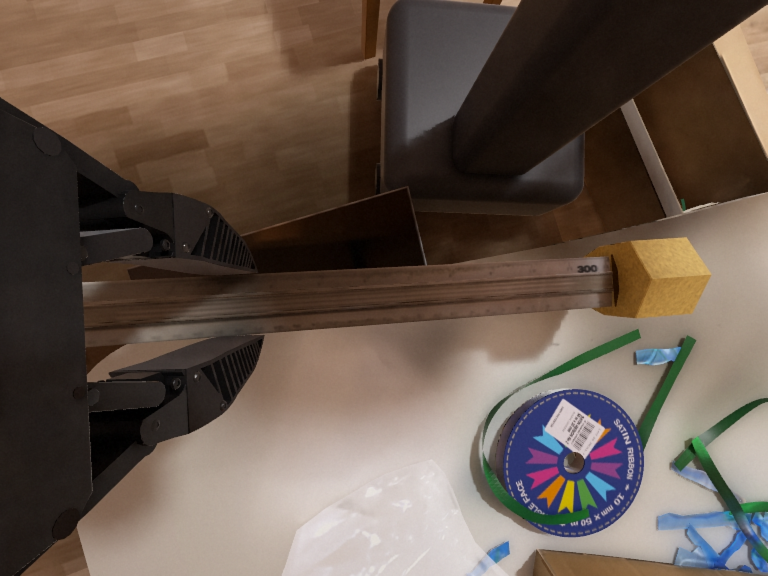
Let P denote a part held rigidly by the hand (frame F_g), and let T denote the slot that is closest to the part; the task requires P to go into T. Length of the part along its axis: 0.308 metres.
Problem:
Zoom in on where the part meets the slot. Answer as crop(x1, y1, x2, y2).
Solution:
crop(440, 170, 660, 390)
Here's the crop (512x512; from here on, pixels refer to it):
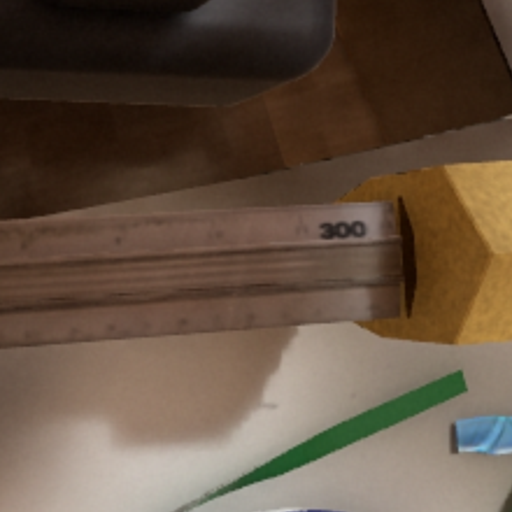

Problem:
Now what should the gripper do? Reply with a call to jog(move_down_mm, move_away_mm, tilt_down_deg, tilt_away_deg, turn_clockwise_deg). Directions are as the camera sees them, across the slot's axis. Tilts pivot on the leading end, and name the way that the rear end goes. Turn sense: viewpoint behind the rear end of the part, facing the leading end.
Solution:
jog(-0.4, 0.4, 1, 5, 0)
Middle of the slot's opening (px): (408, 256)
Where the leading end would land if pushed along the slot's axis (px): (410, 258)
